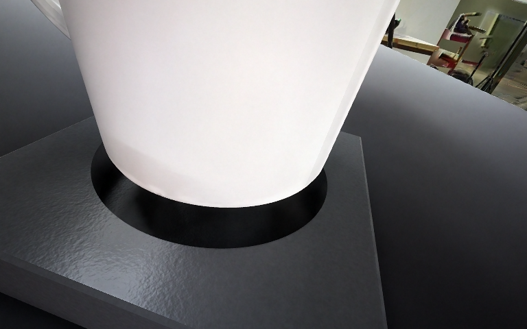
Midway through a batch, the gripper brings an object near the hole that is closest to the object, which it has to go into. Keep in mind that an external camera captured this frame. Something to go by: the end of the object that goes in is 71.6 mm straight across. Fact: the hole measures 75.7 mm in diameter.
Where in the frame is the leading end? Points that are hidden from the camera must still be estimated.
[223, 138]
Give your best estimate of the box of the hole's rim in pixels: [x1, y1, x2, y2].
[90, 109, 327, 247]
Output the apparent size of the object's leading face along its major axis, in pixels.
213 px
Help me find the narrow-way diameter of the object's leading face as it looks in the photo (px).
111 px
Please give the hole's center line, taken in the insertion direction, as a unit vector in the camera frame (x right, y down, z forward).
[-0.19, 0.81, 0.56]
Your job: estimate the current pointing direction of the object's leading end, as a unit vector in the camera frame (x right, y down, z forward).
[-0.16, 0.81, 0.57]
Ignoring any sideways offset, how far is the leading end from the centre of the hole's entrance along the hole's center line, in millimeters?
5.2 mm
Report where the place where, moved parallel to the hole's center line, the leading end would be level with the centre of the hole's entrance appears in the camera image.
[221, 150]
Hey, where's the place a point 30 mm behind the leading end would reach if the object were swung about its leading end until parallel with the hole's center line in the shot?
[234, 45]
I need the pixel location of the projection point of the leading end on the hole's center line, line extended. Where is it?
[222, 143]
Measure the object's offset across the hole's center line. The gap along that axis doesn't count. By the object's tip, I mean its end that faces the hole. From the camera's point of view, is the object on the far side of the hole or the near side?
The far side
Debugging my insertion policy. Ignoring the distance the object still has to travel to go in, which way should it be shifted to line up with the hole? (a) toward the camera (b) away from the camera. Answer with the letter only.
a
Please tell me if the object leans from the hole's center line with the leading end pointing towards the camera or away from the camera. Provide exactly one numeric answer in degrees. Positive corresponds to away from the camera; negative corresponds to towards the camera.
0
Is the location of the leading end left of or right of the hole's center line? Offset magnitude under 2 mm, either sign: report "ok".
ok
